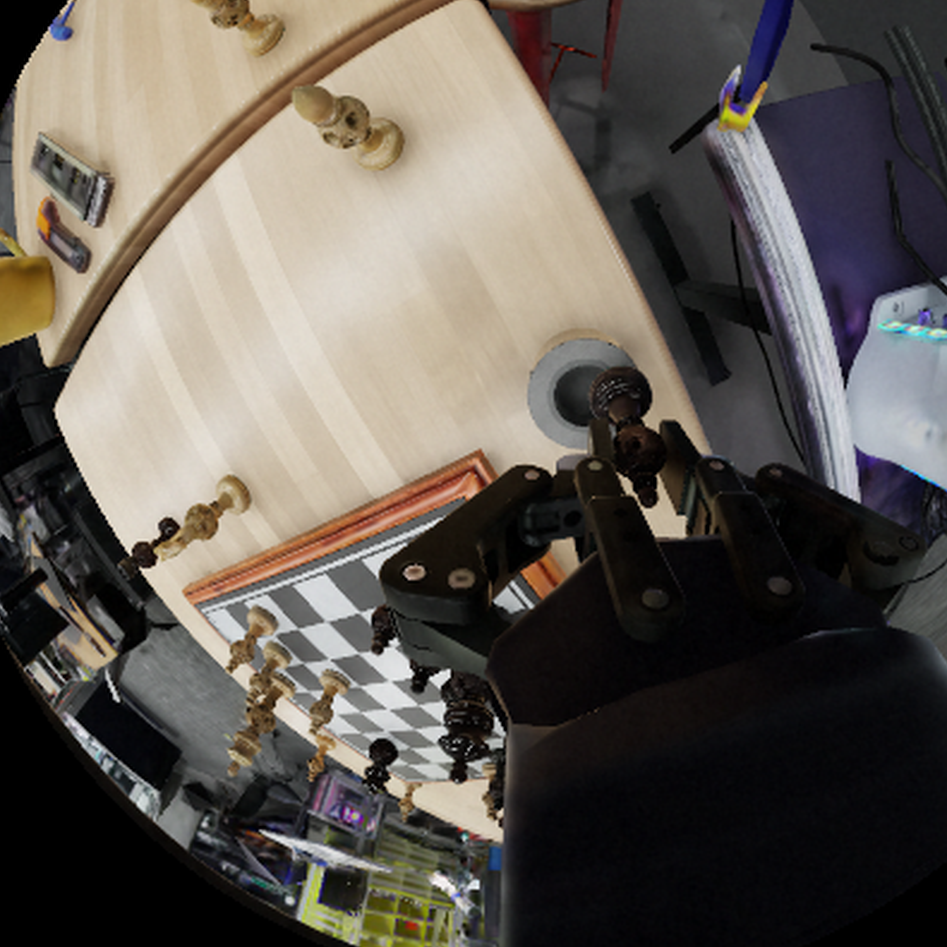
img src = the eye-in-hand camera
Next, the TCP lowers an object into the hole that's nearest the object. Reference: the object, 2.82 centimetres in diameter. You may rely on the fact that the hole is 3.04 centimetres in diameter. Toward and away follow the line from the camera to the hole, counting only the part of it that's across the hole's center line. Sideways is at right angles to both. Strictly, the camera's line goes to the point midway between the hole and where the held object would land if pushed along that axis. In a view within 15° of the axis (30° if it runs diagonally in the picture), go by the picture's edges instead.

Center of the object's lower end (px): [619, 391]
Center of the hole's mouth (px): [586, 396]
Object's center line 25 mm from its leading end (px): [628, 424]
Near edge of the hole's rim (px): [574, 367]
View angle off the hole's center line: 18°

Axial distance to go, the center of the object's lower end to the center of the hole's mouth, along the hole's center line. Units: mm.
Can't tell exactly at this size: probably 0 to 13 mm. A closer look would settle it.
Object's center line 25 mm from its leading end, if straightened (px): [628, 408]
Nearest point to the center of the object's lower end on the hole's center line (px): [587, 400]
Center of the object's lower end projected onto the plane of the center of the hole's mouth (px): [617, 387]

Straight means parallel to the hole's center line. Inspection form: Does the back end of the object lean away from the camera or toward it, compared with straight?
The back end leans 16° away from the camera.

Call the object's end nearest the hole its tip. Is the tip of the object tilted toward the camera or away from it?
toward
